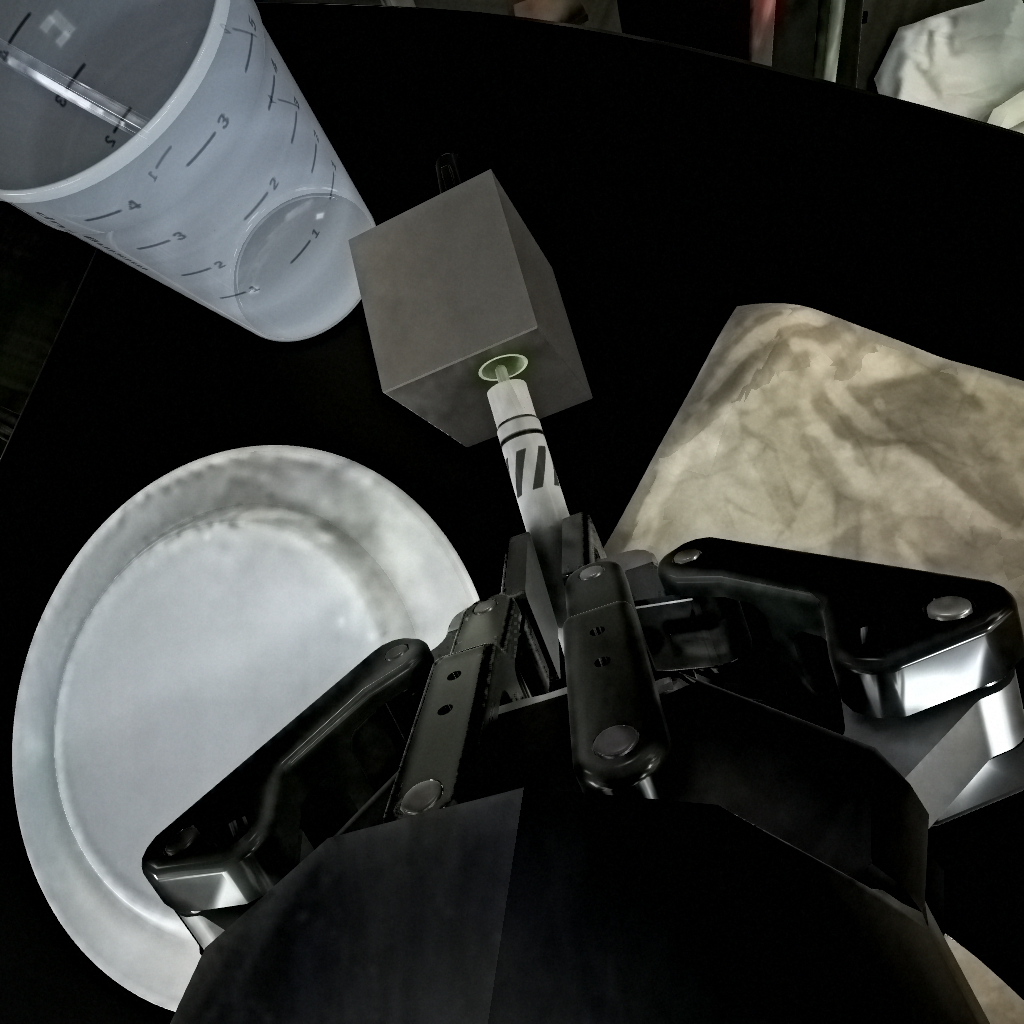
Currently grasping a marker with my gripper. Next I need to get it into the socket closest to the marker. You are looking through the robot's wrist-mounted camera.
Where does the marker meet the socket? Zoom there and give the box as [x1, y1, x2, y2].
[420, 310, 660, 550]
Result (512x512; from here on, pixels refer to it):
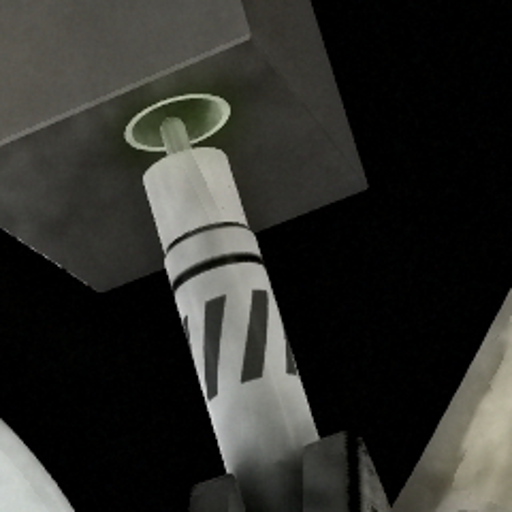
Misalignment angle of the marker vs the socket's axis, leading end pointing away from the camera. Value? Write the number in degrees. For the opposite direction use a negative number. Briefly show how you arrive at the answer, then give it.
If it were straight, the marker would be seen about 63° from end-on
It's seen about 64° from end-on
Its tail end leans 64 - 63 = 1° farther from the camera, so its leading end points closer to the camera
Final answer: -1
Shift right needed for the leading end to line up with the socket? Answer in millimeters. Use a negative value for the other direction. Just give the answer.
0.8
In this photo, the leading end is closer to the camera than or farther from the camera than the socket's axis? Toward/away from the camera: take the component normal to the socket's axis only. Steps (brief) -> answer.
Leading end at [169, 118], socket at [177, 123]
Gap along the axis ≈ 2.1 mm
Pushed straight in, it lands at [165, 103]
Its miss has a component of 22.0 px closer to the camera
Scale that way ≈ 3.58 px/mm
Offset = 22.0 / 3.58 = 6.1 mm
Final answer: closer
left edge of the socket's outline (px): [132, 136]
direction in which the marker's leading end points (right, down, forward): [-0.27, -0.93, 0.26]
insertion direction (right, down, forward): [-0.25, -0.93, 0.28]
